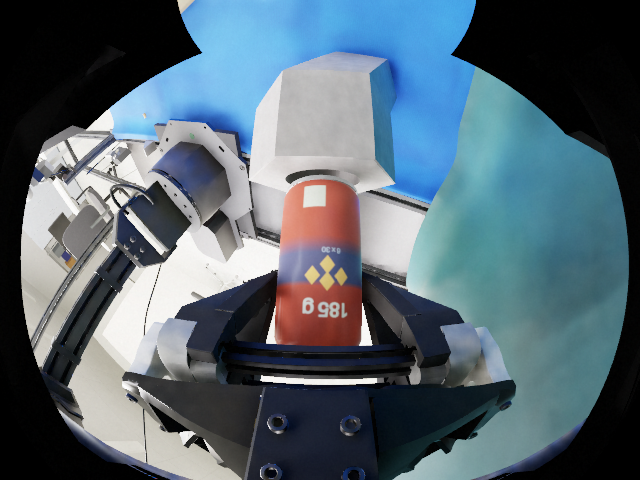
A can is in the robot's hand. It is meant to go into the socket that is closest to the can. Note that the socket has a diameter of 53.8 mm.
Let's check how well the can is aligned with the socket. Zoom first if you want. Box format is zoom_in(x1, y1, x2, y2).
zoom_in(150, 150, 390, 390)
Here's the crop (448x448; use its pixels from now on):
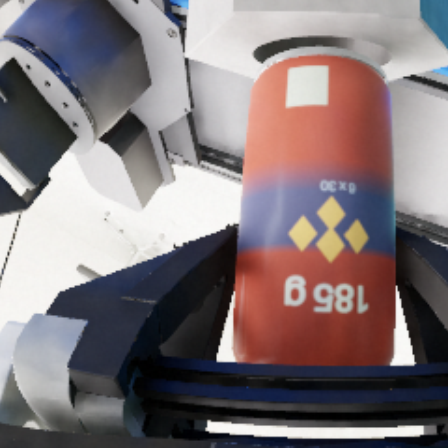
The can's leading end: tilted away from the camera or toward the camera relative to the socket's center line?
Away
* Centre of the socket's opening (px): [322, 57]
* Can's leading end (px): [321, 83]
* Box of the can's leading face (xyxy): [255, 46, 387, 113]
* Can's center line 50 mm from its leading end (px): [317, 211]
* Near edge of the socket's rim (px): [322, 35]
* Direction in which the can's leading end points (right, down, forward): [0.03, -0.94, 0.33]
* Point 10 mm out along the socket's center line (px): [321, 82]
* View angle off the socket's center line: 74°
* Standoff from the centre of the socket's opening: 10.5 mm
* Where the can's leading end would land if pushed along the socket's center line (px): [321, 57]
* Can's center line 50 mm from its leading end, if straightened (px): [318, 215]
